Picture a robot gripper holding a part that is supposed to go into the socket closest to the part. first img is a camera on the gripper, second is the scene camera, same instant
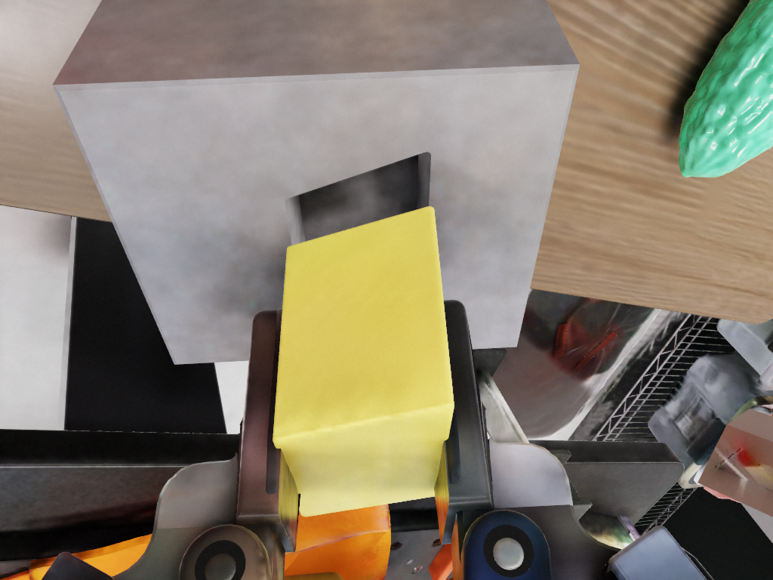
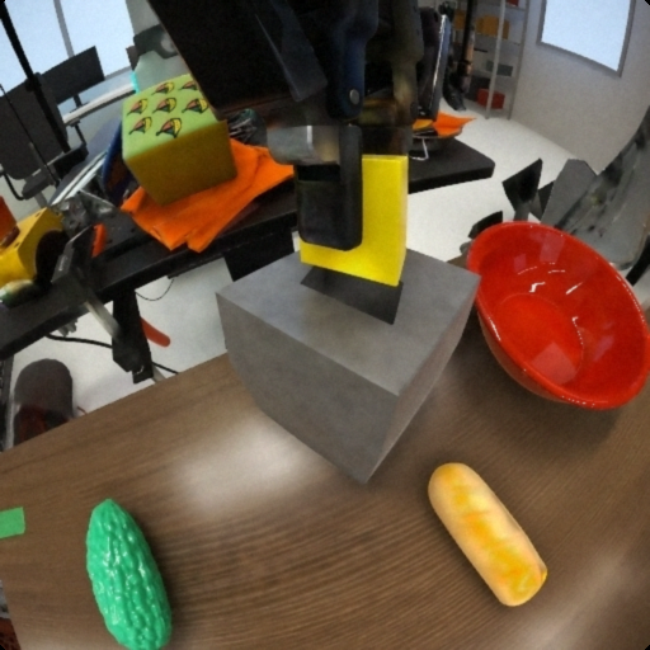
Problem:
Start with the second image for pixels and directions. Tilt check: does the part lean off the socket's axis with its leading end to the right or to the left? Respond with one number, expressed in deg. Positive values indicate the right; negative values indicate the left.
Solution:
6
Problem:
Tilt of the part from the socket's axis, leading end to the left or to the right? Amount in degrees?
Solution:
6° right
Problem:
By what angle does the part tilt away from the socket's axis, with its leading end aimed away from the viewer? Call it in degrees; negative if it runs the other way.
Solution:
-4
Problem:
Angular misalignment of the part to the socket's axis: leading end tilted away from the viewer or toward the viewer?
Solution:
toward
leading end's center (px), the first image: (362, 289)
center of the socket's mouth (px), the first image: (360, 252)
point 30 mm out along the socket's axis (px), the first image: (364, 367)
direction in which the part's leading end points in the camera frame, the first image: [-0.05, -0.81, 0.58]
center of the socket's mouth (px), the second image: (353, 282)
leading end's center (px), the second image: (354, 258)
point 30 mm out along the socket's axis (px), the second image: (359, 208)
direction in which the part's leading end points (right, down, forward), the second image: [0.06, 0.83, 0.55]
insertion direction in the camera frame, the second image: [-0.03, 0.79, 0.62]
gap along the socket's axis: 10 mm
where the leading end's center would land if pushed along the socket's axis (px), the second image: (352, 282)
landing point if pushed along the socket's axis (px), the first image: (360, 253)
